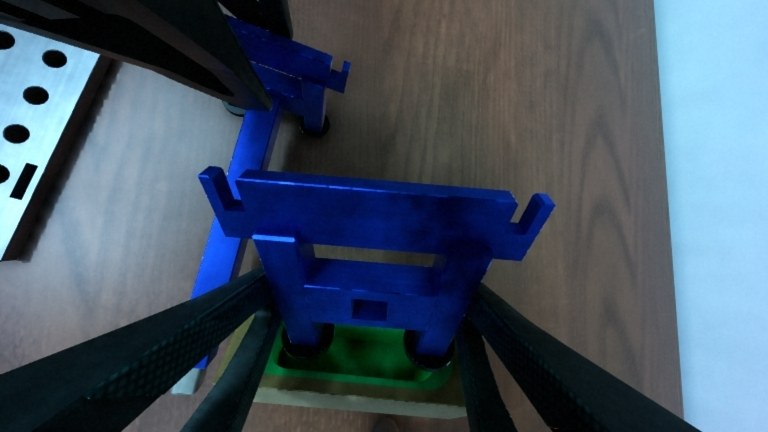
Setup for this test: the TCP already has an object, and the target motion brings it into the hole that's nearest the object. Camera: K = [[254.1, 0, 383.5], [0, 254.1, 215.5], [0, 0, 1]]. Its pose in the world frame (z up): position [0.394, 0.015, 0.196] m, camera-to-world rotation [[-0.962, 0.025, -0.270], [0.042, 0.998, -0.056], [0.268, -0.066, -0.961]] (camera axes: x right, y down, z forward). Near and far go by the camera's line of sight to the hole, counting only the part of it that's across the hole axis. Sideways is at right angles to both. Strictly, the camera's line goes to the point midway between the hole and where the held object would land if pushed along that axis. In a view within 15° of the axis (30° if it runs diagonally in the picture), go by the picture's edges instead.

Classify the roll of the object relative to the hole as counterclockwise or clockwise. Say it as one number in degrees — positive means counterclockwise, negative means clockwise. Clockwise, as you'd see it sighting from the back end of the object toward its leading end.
-1
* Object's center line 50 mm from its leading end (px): [372, 265]
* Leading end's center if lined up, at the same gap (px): [357, 338]
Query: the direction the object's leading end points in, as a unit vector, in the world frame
[-0.09, 0.73, -0.68]
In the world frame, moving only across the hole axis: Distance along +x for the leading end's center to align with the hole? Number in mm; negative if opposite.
4.7
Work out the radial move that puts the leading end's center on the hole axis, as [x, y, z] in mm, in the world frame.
[4.7, -0.8, -0.6]
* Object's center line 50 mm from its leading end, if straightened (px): [393, 289]
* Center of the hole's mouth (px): [356, 343]
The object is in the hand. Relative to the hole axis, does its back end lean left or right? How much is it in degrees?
Left, 10°
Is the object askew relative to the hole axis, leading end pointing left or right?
Right
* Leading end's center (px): [368, 339]
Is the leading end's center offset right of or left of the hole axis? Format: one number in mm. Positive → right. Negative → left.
4.5
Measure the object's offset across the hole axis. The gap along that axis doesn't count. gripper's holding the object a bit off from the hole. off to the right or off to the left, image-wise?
to the right
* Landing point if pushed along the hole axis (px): [366, 344]
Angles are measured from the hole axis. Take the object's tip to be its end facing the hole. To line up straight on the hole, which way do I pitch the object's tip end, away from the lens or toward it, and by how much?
Away from the lens, 6°
